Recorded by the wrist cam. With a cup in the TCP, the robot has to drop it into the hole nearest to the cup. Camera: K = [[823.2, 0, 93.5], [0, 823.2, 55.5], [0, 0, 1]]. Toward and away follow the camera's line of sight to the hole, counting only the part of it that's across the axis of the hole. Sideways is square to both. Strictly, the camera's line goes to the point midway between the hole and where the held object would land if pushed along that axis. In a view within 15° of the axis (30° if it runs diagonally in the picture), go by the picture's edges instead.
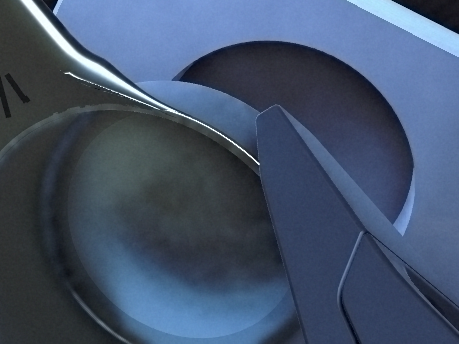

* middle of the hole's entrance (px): (268, 175)

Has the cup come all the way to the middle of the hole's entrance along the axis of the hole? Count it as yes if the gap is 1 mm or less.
no
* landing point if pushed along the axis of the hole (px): (215, 174)

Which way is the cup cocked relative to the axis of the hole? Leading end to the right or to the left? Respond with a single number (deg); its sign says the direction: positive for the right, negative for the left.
1.1

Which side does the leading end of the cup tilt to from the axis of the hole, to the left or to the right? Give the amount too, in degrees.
right, 1.1°

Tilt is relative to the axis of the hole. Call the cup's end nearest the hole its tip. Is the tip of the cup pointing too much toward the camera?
Yes

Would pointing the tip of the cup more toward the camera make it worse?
Yes

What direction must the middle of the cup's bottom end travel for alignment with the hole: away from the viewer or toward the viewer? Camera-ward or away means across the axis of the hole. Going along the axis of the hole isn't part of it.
toward

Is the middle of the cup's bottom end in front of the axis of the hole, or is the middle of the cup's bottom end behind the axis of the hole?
behind
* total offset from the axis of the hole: 12 mm
